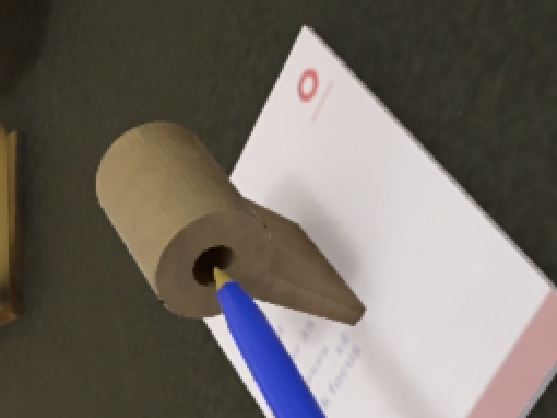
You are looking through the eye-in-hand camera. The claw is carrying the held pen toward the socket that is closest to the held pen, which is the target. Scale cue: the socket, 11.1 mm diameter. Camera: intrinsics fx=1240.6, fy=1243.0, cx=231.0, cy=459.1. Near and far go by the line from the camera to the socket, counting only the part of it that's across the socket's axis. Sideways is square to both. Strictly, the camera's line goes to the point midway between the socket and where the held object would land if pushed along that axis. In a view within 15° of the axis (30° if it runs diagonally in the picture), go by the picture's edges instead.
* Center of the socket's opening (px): (214, 266)
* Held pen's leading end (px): (215, 269)
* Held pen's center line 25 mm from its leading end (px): (249, 329)
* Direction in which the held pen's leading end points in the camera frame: [-0.30, -0.63, 0.72]
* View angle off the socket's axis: 41 deg
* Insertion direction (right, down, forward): [-0.39, -0.65, 0.66]

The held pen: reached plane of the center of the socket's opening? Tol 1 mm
Yes
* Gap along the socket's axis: 1 mm
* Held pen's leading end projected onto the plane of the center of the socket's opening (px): (214, 267)

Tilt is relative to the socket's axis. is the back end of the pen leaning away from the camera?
no

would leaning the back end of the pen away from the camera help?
yes

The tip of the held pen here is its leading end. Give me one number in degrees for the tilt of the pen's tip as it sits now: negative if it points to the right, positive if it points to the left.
-3°
